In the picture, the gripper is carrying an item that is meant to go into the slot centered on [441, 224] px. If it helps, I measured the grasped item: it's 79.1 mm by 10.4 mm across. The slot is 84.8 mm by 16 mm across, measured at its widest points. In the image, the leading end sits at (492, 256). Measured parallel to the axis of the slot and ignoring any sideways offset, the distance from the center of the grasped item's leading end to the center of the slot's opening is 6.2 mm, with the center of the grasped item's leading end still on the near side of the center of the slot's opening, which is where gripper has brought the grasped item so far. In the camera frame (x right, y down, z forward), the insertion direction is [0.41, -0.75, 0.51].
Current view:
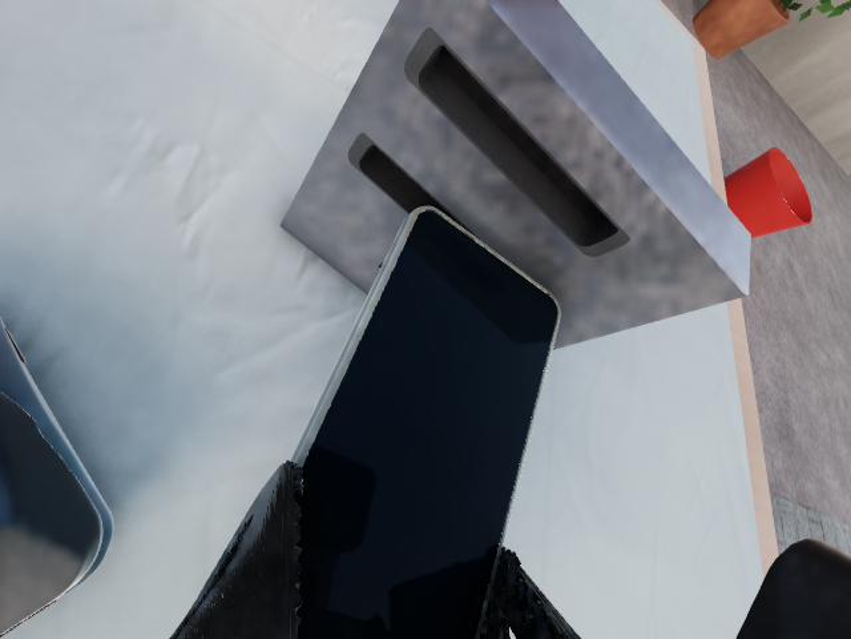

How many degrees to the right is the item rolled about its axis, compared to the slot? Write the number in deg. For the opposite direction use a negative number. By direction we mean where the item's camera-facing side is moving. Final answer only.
1
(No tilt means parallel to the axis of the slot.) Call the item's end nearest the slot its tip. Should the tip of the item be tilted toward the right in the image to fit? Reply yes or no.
yes
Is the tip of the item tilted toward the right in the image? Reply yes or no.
no
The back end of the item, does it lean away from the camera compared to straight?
Yes
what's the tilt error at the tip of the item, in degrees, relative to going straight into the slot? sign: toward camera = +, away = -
+7°
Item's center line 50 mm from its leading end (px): (454, 365)
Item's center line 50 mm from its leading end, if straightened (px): (444, 352)
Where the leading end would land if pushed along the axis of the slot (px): (497, 246)
